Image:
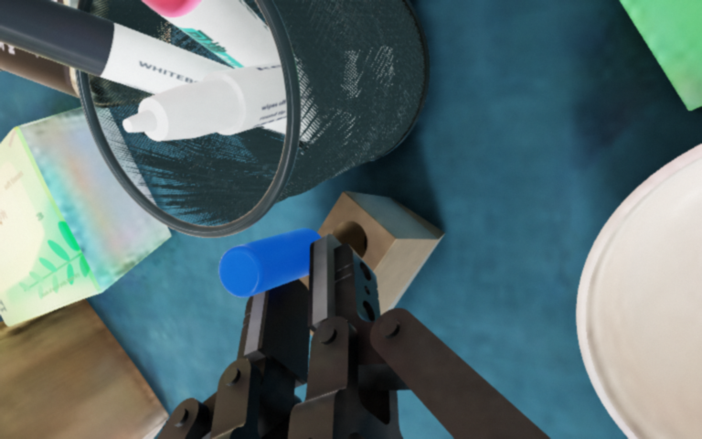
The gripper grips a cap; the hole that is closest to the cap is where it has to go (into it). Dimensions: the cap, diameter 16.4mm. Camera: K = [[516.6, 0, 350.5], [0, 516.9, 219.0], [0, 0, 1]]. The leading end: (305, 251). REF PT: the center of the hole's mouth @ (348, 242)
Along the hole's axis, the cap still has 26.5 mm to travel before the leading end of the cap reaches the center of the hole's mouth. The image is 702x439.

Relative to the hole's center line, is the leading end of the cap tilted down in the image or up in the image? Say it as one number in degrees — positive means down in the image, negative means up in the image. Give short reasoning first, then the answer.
Leading end at (305, 251)
30 mm back along its center line: (261, 265)
If it were straight, that would be at (242, 252)
The difference has a component of 12.9 px down in the image
At about 3.36 px/mm, that's 12.9 / 3.36 = 3.8 mm
Its tail end leans asin(3.8 / 30) = 7° that way, so its leading end points up in the image
=> -7

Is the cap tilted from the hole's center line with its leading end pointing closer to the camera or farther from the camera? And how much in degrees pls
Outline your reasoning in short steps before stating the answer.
Leading end at (305, 251)
30 mm back along its center line: (261, 265)
If it were straight, that would be at (242, 252)
The difference has a component of 16.1 px closer to the camera
At about 2.43 px/mm, that's 16.1 / 2.43 = 6.6 mm
Its tail end leans asin(6.6 / 30) = 13° that way, so its leading end points farther from the camera
=> farther, 13°
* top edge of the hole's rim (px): (348, 220)
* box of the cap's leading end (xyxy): [284, 227, 326, 274]
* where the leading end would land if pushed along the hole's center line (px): (347, 250)
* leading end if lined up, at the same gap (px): (306, 242)
